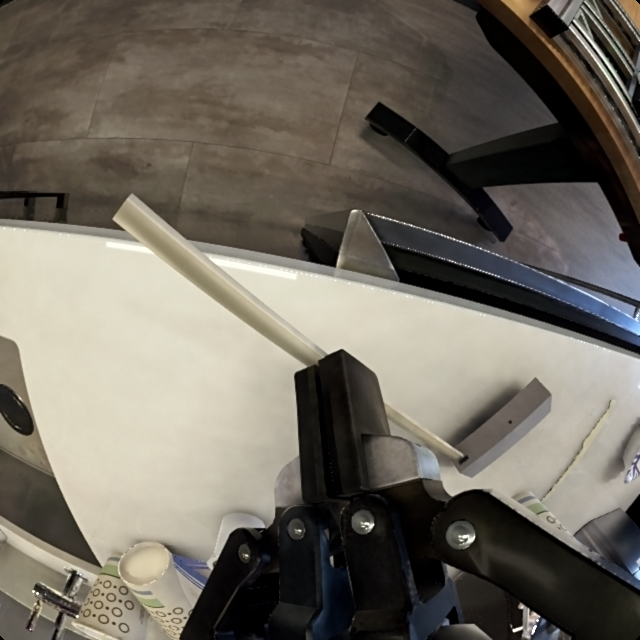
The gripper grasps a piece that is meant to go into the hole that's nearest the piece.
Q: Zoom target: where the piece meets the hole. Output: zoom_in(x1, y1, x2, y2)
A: zoom_in(400, 390, 500, 490)
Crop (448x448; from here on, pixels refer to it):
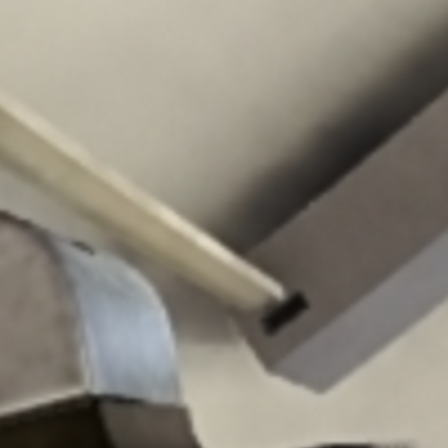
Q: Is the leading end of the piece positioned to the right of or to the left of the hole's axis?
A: Left
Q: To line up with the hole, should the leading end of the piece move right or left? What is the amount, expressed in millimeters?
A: Right, 3 mm
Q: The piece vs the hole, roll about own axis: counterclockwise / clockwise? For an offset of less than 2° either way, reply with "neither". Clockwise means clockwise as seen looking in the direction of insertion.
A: Clockwise
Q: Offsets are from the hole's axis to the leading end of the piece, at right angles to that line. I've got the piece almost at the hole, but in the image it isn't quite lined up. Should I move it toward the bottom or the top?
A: bottom
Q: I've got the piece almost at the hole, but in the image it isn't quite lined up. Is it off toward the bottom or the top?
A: top
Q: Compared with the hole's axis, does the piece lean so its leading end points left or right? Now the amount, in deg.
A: Left, 0.6°
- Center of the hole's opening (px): [284, 314]
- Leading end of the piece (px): [262, 299]
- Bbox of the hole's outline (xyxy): [258, 290, 310, 337]
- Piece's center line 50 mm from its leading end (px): [168, 235]
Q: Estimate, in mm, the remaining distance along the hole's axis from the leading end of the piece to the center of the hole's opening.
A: Hard to tell at this size: roughly 0 to 11 mm. A closer look would settle it.
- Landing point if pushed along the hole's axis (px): [265, 300]
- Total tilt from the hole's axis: 0.7°
